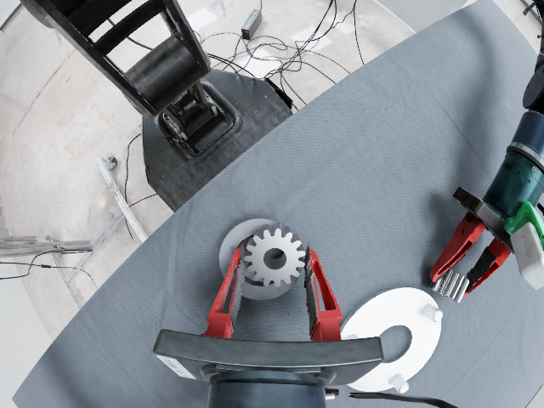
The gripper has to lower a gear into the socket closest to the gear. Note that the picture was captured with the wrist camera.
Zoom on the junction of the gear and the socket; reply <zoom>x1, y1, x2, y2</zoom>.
<zoom>200, 160, 360, 320</zoom>
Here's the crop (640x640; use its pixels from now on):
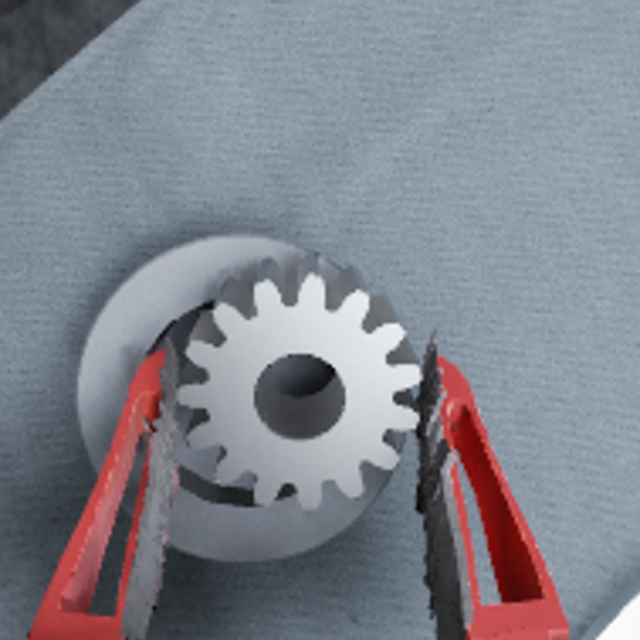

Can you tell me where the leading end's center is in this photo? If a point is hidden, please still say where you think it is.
(299, 359)

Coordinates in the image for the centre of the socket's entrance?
(240, 403)

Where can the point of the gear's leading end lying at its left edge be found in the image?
(190, 359)

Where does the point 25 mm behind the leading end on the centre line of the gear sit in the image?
(299, 396)

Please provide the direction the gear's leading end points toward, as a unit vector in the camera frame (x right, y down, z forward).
[0.01, -0.06, 1.00]

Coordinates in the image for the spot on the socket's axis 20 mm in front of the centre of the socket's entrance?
(232, 421)

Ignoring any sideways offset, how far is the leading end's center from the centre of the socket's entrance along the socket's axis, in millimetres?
Unclear from nearly end-on: probably 0 to 12 mm. A side view would settle it.

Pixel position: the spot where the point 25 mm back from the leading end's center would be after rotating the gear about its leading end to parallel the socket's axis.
(298, 376)

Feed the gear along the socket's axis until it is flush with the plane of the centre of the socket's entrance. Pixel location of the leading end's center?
(299, 356)

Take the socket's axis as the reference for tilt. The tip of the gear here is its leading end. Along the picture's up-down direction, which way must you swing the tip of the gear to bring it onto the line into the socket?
Downward

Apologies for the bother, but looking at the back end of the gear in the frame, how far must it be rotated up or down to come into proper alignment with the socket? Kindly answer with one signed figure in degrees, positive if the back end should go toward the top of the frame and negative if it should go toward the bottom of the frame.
+8°

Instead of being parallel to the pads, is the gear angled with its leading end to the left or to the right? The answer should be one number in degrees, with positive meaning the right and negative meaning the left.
0

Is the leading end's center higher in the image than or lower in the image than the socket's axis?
higher

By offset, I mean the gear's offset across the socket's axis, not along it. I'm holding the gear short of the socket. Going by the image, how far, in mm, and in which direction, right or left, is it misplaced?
12 mm, right

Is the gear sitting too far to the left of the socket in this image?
No

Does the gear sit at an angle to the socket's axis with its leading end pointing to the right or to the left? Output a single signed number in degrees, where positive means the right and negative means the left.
-1

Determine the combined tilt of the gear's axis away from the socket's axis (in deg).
8 degrees
